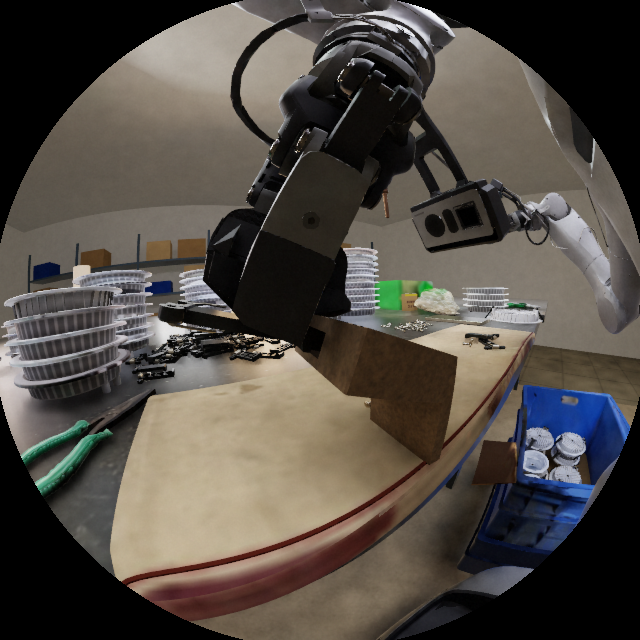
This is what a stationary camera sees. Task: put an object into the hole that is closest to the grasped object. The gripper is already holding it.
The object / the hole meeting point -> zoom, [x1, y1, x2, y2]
[140, 190, 360, 410]
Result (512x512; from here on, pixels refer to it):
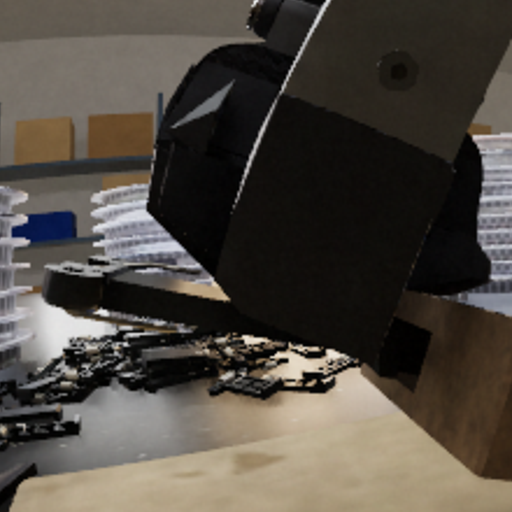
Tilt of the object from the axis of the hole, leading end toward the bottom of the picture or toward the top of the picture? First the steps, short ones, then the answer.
Leading end at [386, 345]
30 mm back along its center line: [189, 311]
If it were straight, that would be at [193, 292]
The difference has a component of 19.4 px toward the bottom of the picture
At about 7.11 px/mm, that's 19.4 / 7.11 = 2.7 mm
Its tail end leans asin(2.7 / 30) = 5° that way, so its leading end points toward the top of the picture
Answer: up
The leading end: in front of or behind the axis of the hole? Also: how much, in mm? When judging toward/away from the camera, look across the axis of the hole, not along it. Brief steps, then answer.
Leading end at [386, 345], hole at [403, 351]
Gap along the axis ≈ 2.7 mm
Pushed straight in, it lands at [402, 349]
Its miss has a component of 0.6 px away from the viewer
Scale that way ≈ 2.41 px/mm
Offset = 0.6 / 2.41 = 0.2 mm
Answer: behind, 0.2 mm
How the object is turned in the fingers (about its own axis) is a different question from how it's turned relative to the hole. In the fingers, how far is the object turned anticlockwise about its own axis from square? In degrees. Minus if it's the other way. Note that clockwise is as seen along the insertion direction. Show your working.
Across its leading end, its midline runs from [382, 366] to [391, 323]
Square in the fingers, that would run from [382, 367] to [391, 323]
So it's rolled about 1° clockwise
Answer: -1
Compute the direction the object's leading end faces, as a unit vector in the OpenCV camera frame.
[0.91, 0.18, 0.37]
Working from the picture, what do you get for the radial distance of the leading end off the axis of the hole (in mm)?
0.3 mm
